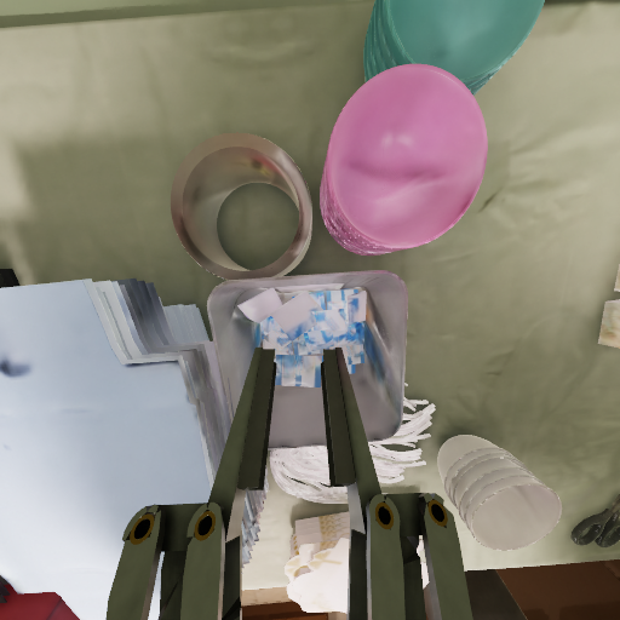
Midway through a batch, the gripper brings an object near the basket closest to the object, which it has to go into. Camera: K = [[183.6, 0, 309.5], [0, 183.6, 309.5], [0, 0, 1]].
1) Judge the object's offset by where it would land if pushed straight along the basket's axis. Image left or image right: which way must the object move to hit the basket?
Image right

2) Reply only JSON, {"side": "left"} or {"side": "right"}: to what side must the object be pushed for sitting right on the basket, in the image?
{"side": "right"}

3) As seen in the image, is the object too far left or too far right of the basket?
Too far left

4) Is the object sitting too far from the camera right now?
No

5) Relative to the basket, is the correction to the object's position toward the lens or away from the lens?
Away from the lens

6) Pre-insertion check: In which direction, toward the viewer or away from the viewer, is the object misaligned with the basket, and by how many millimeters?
Toward the viewer, 3.0 mm

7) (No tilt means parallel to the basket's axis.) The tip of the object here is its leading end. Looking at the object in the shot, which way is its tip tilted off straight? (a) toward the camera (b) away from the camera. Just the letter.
b

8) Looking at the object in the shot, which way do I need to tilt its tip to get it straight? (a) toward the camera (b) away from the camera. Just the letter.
a

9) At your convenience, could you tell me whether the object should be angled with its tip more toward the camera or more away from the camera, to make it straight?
Toward
